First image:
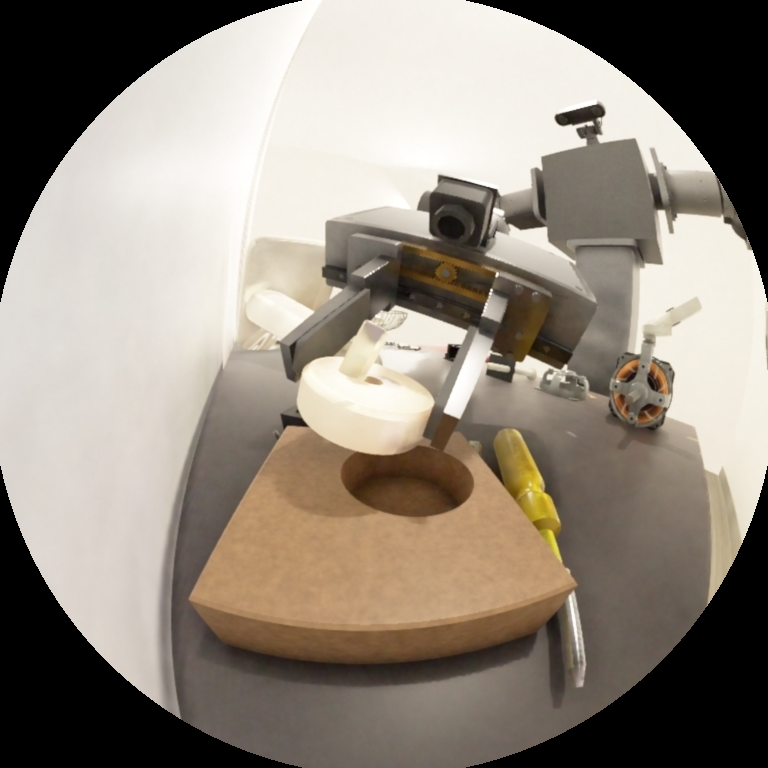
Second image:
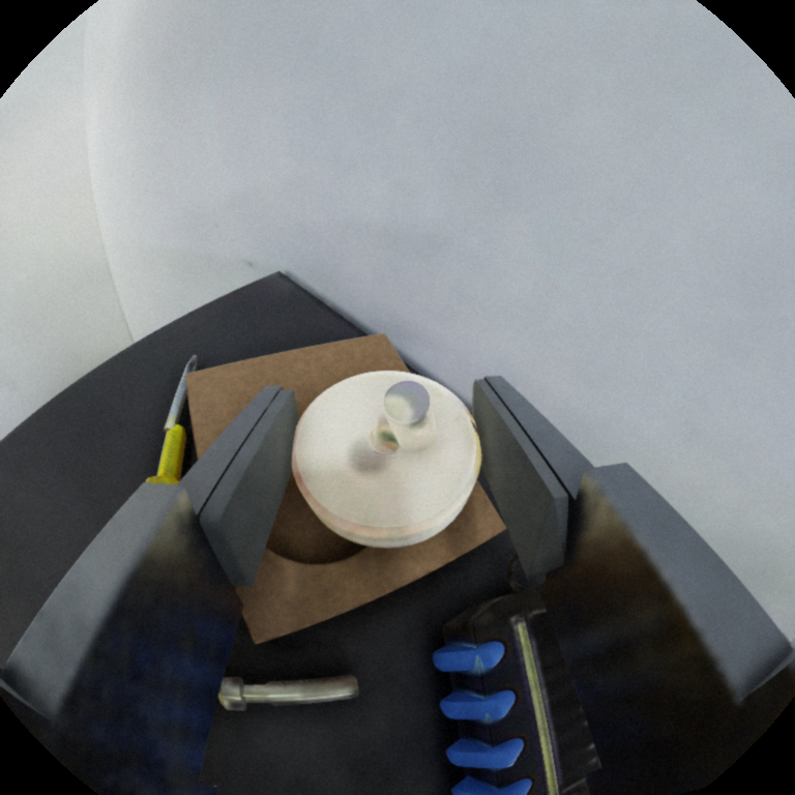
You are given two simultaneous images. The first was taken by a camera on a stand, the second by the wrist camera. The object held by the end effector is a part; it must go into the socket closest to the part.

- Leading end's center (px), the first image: (361, 416)
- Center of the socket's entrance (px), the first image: (408, 472)
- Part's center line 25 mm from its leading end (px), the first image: (384, 339)
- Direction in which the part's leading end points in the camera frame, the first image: [-0.29, 0.90, 0.32]
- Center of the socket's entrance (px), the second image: (314, 487)
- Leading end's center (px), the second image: (387, 465)
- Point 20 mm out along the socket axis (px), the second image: (317, 453)
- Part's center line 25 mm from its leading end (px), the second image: (382, 401)
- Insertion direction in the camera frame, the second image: [-0.24, 0.60, 0.76]
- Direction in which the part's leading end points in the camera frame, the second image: [0.00, 0.62, 0.78]
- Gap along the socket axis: 16 mm
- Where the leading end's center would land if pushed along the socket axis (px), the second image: (374, 490)
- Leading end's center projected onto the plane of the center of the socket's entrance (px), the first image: (359, 461)
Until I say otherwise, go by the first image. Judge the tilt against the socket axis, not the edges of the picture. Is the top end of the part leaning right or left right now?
Right
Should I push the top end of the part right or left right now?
Left
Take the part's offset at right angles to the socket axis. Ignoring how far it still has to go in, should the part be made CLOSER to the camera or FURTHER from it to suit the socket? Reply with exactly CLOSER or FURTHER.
CLOSER
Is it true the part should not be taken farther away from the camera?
Yes
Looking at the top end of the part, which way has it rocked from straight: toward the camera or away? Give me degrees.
Toward the camera, 5.2°
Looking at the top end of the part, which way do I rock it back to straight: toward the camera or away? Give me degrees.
Away from the camera, 5.2°
